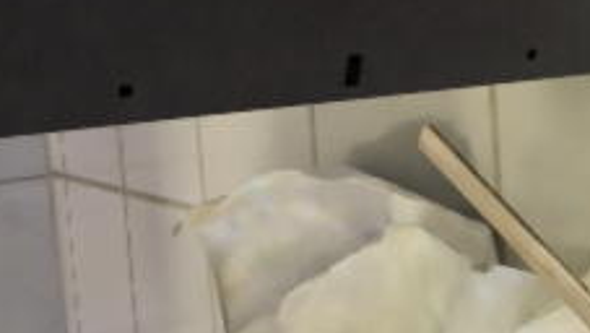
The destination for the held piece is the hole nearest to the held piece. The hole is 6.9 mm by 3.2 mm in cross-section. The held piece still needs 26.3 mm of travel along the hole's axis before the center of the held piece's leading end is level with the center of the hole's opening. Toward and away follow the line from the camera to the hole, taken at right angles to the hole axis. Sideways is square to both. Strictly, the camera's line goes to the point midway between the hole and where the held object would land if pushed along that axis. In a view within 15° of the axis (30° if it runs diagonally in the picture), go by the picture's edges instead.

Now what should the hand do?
Tilt the held piece's rear end 3 deg up in the image and 20 deg toward the camera, pivoting on its leading end. Move the held piece 0.8 mm away from the camera. Then guide it straight in.
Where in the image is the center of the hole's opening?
(353, 70)
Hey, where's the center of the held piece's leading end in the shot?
(423, 133)
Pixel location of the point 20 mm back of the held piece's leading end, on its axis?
(498, 211)
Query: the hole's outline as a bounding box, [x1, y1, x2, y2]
[344, 54, 362, 86]
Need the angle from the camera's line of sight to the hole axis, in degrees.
40
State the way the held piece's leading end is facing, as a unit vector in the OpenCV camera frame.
[-0.65, -0.65, 0.40]
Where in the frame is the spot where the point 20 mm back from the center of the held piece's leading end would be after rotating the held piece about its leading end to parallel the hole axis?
(487, 192)
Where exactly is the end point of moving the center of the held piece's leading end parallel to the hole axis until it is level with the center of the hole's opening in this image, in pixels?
(351, 67)
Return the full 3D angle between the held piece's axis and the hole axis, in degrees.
20
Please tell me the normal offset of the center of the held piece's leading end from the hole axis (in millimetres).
0.8
